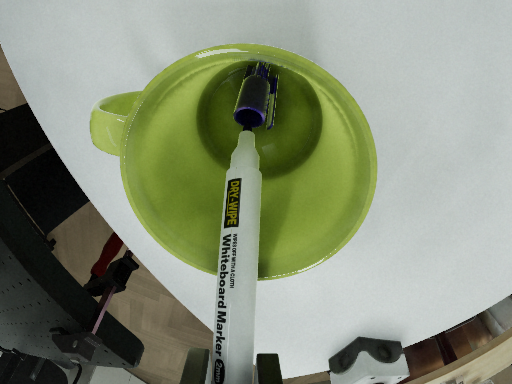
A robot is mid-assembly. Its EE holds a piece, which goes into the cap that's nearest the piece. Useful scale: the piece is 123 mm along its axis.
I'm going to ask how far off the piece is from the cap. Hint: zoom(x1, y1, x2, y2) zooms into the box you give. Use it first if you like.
zoom(190, 70, 290, 170)
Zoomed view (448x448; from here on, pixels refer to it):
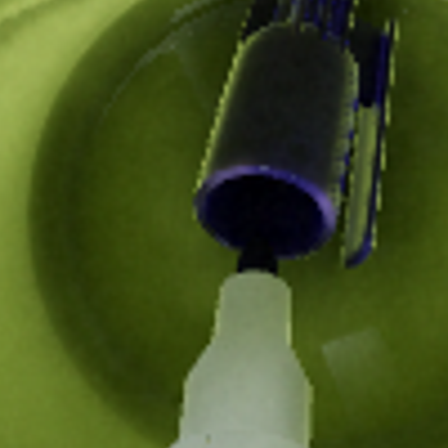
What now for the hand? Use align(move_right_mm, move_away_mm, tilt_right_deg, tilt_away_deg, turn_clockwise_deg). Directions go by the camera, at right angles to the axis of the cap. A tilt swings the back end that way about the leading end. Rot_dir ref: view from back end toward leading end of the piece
align(0.0, -1.7, -6, 1, 0)
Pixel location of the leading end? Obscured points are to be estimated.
(259,237)
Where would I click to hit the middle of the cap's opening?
(264,216)
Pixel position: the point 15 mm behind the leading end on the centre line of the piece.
(251,351)
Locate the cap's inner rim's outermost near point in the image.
(273,176)
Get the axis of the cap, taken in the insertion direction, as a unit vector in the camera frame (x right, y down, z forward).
[0.15, -0.90, 0.42]
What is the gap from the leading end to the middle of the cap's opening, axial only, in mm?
1.6
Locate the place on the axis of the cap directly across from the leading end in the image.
(261,227)
